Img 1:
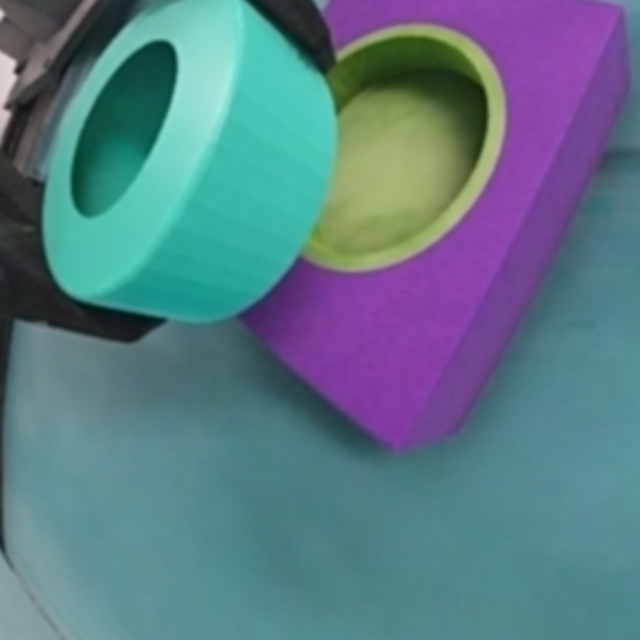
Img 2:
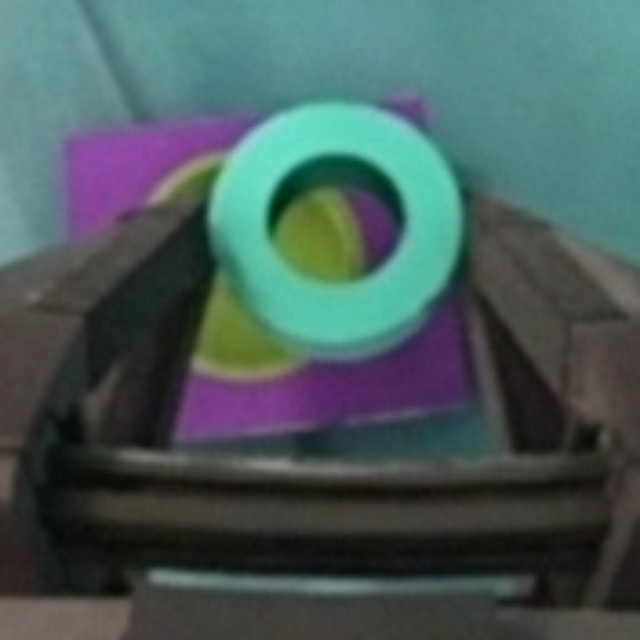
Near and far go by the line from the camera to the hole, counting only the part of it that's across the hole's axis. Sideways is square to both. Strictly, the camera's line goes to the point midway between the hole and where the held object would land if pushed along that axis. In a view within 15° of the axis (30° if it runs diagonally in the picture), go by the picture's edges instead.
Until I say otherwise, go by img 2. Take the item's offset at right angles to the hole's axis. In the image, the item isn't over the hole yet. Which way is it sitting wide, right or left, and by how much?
Right, 19.6 mm

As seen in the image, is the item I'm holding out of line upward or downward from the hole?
downward

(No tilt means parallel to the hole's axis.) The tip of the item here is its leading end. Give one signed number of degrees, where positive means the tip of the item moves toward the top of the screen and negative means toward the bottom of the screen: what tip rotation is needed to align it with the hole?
4

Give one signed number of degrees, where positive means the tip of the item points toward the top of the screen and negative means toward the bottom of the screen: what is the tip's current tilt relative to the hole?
-4

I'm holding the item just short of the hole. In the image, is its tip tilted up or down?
Down
